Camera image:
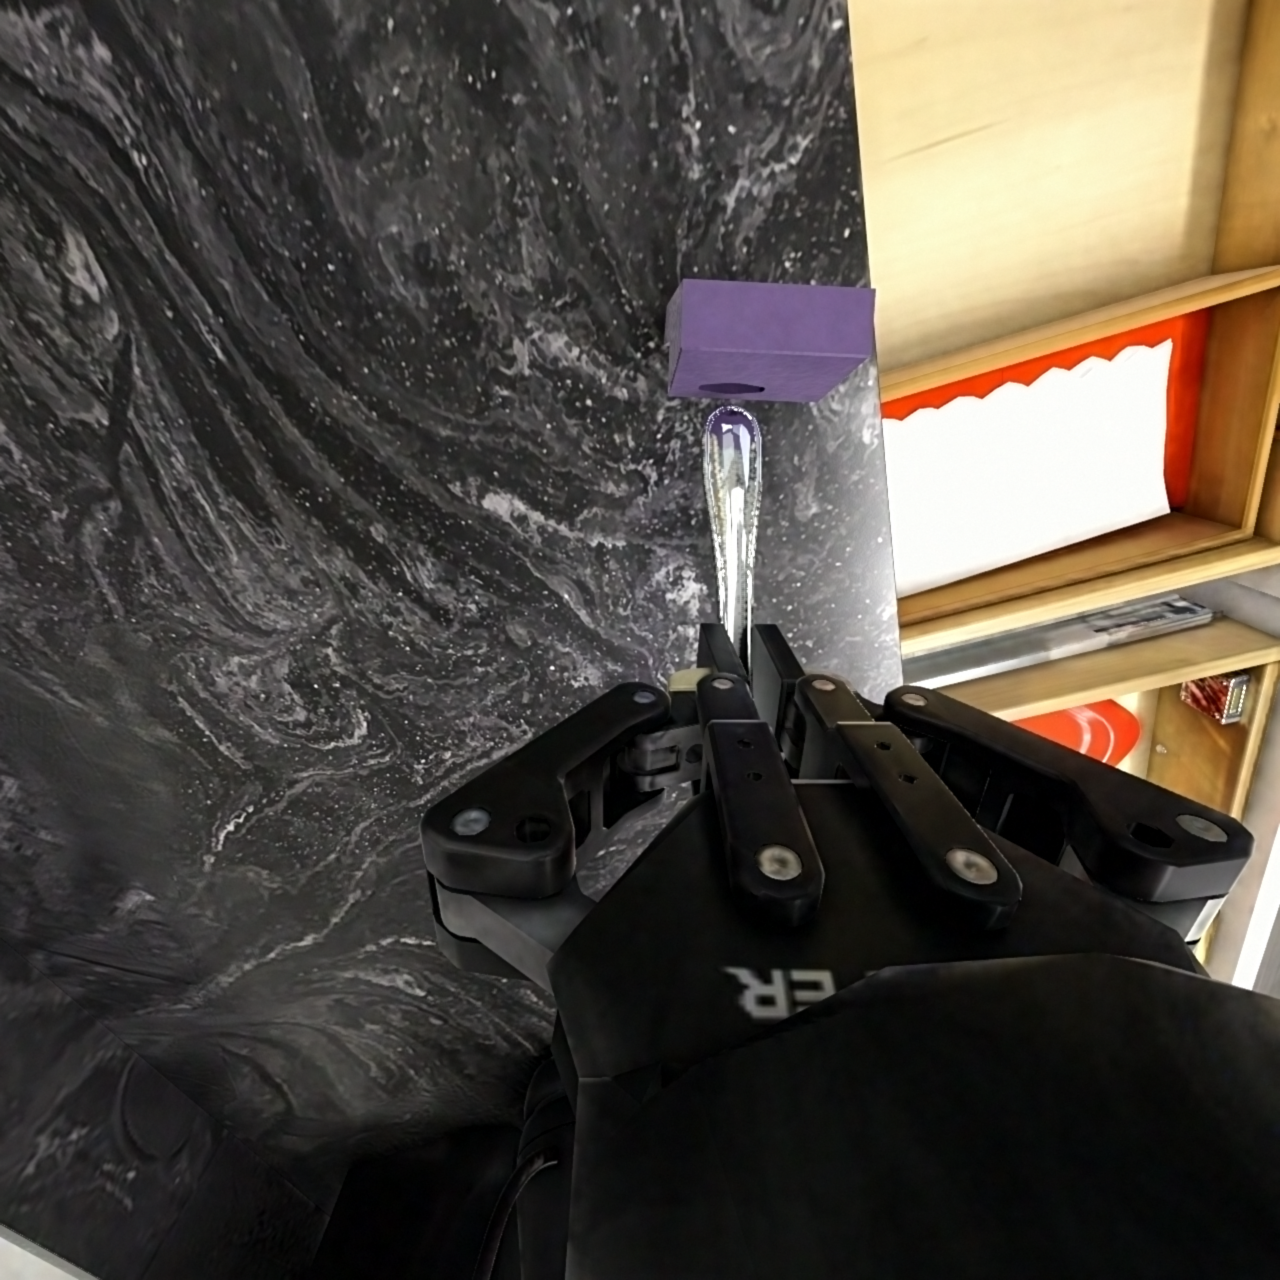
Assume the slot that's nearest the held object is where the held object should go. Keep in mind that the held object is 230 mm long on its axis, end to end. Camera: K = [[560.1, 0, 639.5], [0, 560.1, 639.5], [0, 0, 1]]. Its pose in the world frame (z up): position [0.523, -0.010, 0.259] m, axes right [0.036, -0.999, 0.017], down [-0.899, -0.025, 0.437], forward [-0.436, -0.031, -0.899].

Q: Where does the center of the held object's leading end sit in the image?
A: x=730, y=406

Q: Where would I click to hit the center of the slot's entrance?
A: x=731, y=388

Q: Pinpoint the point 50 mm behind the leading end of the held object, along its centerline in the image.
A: x=734, y=546

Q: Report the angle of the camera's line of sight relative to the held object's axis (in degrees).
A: 56°

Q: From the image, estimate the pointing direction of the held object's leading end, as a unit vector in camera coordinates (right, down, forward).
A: [0.01, -0.98, 0.21]

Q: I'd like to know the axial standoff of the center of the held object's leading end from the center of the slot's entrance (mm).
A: 5.7 mm

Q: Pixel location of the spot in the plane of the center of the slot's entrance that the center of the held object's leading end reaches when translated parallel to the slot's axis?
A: x=731, y=388

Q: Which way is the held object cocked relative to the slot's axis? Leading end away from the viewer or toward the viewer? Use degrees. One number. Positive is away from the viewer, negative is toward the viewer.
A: 18

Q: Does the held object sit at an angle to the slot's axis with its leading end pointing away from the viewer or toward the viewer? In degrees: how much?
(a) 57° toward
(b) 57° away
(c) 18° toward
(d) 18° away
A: d

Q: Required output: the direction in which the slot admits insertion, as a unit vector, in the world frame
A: [0.94, 0.00, -0.34]

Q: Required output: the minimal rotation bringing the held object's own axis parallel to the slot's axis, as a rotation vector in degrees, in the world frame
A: [0, -18, -1]

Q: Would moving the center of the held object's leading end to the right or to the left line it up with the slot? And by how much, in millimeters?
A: right, 0.1 mm

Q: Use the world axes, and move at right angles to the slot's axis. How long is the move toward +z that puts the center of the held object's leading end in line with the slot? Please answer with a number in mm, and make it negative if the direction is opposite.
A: -0.2

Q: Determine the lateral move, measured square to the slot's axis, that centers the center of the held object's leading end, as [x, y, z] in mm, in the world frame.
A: [-0.1, -0.2, -0.2]

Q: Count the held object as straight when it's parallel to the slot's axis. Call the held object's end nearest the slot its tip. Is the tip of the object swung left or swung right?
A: It's swung left.

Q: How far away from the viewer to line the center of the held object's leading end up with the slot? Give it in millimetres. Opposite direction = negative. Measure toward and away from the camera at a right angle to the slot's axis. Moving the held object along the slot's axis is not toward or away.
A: 0.2
